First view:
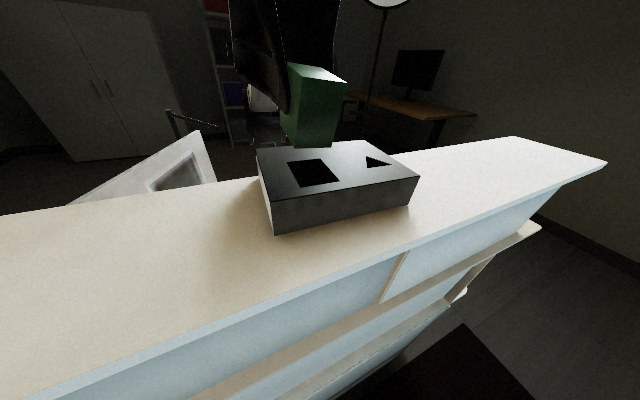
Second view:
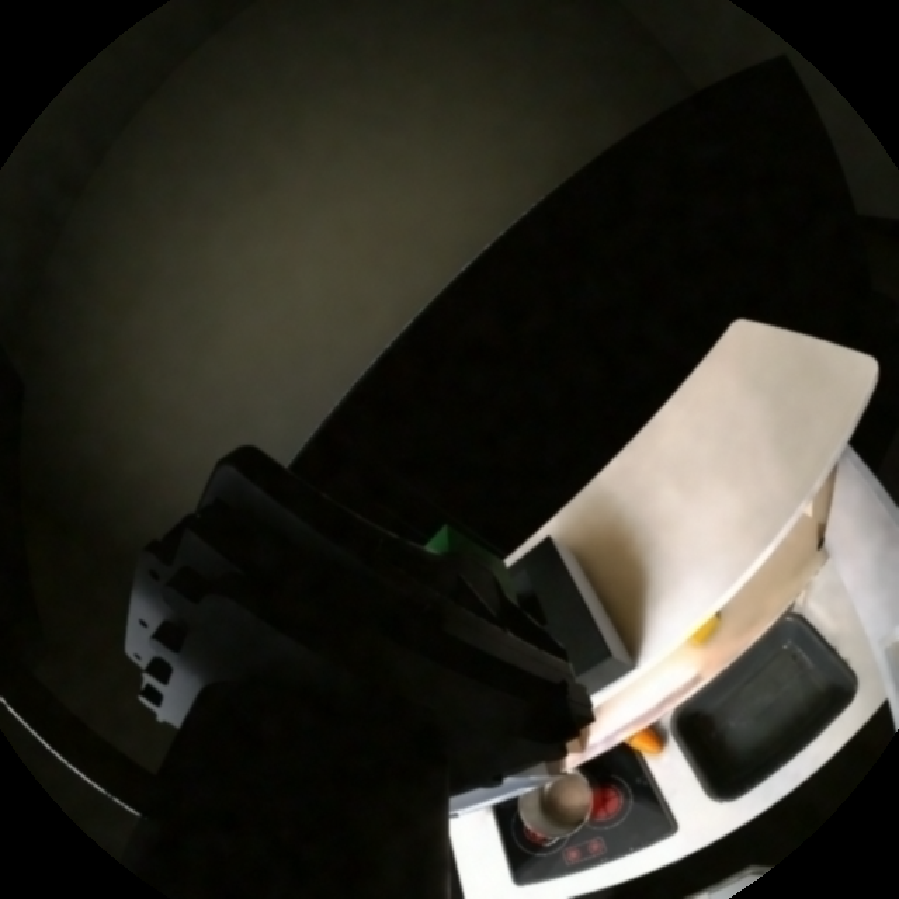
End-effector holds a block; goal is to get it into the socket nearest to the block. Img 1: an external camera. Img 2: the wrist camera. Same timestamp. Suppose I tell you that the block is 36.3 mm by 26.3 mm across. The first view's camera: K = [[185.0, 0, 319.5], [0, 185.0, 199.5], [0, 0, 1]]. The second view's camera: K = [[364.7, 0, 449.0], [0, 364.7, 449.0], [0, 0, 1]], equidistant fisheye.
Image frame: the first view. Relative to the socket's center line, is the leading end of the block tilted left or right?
Left
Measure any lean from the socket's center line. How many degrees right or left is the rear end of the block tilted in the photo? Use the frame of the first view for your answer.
7° right.
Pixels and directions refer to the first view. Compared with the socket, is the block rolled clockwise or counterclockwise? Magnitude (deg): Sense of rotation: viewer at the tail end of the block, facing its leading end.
3 deg counterclockwise
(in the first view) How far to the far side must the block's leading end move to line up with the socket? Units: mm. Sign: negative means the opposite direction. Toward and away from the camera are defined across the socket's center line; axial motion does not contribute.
-7
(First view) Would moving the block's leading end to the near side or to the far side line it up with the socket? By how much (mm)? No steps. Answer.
7 mm to the near side
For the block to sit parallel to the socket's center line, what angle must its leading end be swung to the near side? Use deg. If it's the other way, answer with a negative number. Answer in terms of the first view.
+6
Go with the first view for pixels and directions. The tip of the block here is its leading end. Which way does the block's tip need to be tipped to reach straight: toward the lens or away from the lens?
Toward the lens, by 6°.
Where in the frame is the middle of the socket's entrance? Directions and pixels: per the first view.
(311, 171)
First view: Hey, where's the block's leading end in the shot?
(304, 135)
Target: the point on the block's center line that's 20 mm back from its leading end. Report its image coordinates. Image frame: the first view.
(308, 105)
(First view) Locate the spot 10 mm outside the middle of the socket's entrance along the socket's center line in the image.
(311, 158)
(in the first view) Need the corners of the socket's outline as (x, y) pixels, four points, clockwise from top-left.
(286, 162), (320, 158), (340, 181), (300, 187)
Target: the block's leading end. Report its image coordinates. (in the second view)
(493, 602)
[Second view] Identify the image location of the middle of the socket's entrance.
(514, 609)
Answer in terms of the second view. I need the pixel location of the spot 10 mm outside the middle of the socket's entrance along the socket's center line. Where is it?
(502, 603)
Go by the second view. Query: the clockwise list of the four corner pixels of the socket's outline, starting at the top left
(486, 597), (525, 568), (547, 623), (501, 652)
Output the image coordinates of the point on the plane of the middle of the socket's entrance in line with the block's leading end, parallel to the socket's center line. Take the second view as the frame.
(523, 618)
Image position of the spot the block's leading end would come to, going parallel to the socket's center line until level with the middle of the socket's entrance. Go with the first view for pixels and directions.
(304, 166)
